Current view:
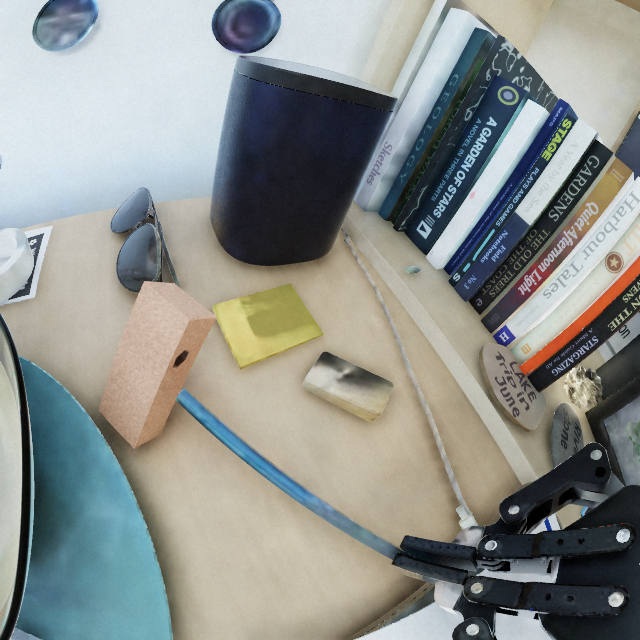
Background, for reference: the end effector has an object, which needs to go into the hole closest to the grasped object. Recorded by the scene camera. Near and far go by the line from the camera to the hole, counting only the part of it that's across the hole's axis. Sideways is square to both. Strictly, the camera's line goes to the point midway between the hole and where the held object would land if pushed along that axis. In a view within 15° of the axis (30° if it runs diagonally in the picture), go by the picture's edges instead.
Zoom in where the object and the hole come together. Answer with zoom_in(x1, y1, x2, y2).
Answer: zoom_in(120, 320, 240, 440)
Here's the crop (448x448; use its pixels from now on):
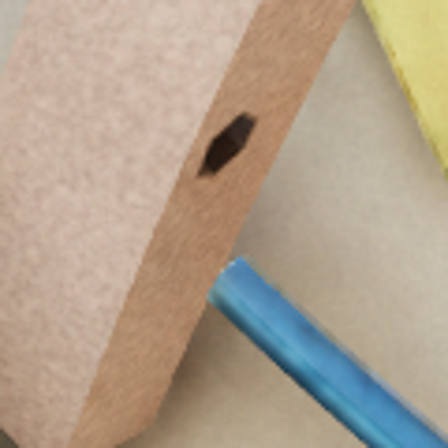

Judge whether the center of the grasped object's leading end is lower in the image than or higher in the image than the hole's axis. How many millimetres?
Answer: lower, 12.2 mm

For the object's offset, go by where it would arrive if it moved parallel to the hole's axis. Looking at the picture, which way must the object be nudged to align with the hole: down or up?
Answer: Up
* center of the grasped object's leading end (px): (226, 273)
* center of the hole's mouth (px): (227, 144)
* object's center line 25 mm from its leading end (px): (379, 414)
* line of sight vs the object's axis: 76°
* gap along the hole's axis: 9.1 mm
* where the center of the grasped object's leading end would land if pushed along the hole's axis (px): (175, 227)
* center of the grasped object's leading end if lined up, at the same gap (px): (280, 189)
